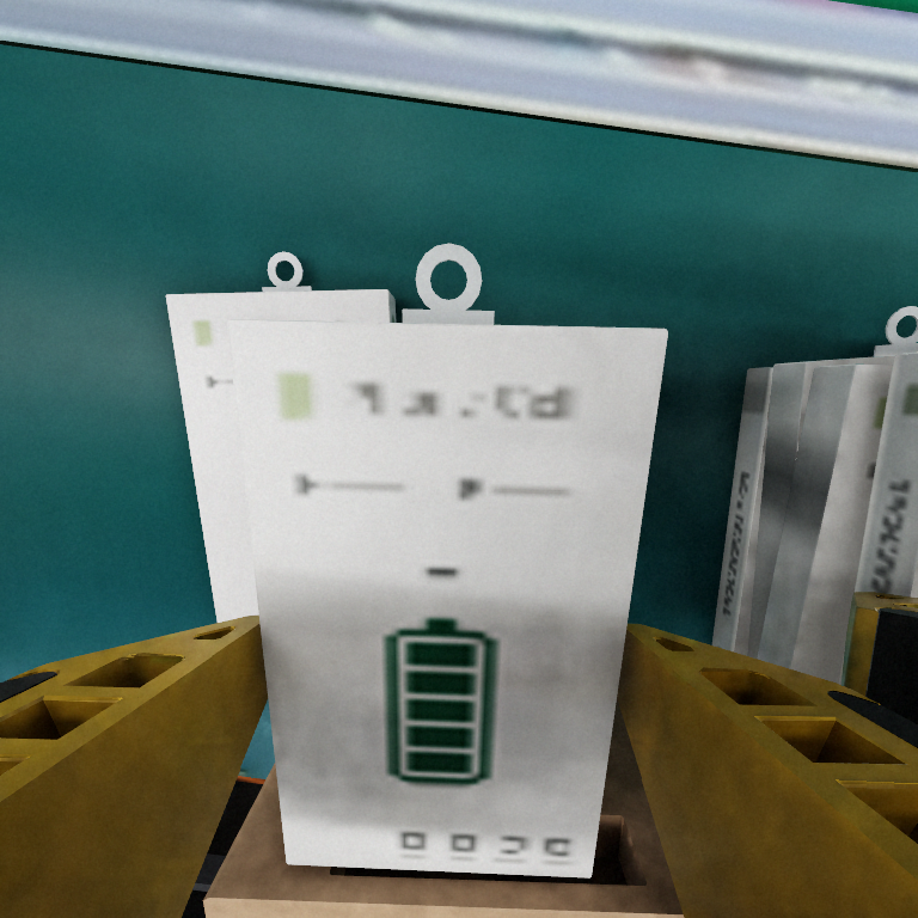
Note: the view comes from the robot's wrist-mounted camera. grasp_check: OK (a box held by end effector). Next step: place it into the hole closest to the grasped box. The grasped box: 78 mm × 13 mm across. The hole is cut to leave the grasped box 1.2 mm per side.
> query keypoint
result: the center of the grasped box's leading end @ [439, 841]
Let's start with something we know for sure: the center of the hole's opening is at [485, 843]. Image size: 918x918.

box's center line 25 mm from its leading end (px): [440, 768]
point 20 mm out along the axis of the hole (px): [485, 783]
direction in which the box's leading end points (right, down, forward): [-0.02, 0.97, 0.22]
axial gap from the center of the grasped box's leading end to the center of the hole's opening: 1.5 mm
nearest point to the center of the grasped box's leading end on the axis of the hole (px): [485, 839]
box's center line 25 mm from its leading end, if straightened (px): [438, 765]
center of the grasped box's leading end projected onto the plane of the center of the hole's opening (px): [439, 845]
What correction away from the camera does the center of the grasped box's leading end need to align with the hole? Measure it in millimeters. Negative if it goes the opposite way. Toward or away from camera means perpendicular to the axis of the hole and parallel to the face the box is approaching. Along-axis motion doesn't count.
0.6
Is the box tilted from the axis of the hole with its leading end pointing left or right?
left
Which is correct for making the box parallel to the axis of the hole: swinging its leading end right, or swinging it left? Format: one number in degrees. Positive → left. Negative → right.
-2
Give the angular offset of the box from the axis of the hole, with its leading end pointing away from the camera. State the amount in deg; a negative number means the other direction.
2
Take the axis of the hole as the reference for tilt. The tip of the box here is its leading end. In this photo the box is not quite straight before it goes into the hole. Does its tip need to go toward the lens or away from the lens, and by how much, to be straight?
Toward the lens, 2°
